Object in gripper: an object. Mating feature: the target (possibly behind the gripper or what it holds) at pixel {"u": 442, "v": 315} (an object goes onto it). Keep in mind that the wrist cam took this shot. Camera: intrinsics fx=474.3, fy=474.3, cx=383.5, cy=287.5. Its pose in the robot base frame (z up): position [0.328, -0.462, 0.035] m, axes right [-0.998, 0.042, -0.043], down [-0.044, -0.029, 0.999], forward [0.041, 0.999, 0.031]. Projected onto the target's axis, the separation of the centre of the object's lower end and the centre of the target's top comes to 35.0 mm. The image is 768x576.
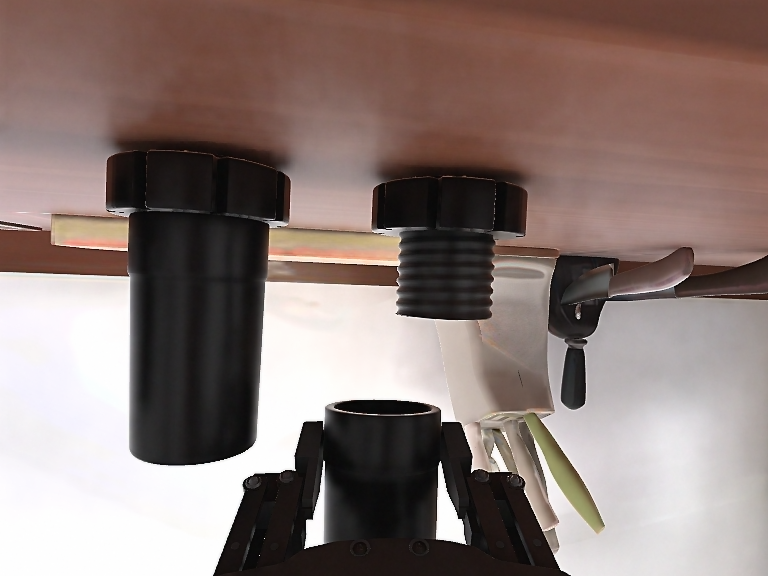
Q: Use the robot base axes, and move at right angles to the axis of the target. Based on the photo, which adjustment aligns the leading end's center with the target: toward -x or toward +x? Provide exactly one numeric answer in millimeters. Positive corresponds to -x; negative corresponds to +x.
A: +20.8

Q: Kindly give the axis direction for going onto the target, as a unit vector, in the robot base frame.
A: [0.00, 0.00, -1.00]

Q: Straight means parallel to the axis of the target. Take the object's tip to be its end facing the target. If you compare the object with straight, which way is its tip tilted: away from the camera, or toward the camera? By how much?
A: Away from the camera, 8 degrees

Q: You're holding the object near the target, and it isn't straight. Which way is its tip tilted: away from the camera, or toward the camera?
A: away

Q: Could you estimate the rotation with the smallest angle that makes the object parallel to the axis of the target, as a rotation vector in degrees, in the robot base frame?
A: [-8, 1, 0]

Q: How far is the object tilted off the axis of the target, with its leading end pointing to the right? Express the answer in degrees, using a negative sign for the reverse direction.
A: -2

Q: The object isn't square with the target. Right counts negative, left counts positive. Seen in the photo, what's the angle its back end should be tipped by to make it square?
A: 2°

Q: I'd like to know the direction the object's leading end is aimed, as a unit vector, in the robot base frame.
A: [0.02, 0.13, -0.99]

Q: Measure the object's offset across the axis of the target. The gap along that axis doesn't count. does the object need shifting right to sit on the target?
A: yes
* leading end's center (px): (382, 406)
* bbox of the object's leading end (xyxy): [324, 399, 441, 416]
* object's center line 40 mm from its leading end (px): (380, 518)
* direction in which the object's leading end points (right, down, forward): [0.02, -0.99, 0.10]
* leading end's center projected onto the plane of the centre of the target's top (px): (387, 313)
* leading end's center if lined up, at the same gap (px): (438, 409)
